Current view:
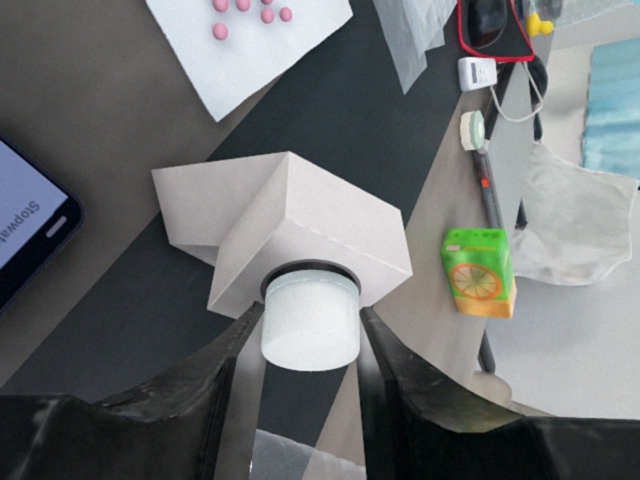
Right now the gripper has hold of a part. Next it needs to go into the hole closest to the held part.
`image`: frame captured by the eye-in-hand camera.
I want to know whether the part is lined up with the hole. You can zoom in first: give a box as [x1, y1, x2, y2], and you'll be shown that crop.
[230, 220, 420, 410]
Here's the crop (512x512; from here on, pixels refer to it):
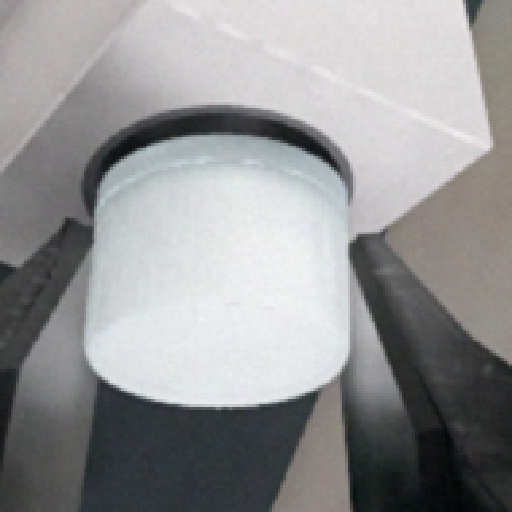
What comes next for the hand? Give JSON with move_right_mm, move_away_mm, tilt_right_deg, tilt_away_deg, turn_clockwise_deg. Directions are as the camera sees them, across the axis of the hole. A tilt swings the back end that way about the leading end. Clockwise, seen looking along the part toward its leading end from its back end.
{"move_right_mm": -0.6, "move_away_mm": 1.8, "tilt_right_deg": 1, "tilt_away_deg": -5, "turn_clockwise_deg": 0}
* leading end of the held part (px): (222, 204)
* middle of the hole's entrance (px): (217, 193)
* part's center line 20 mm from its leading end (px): (217, 354)
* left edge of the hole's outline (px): (90, 192)
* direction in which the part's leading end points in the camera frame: [0.01, -0.79, 0.61]
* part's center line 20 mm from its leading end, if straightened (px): (221, 348)
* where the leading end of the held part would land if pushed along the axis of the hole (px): (222, 184)
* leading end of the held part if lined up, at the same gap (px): (217, 212)
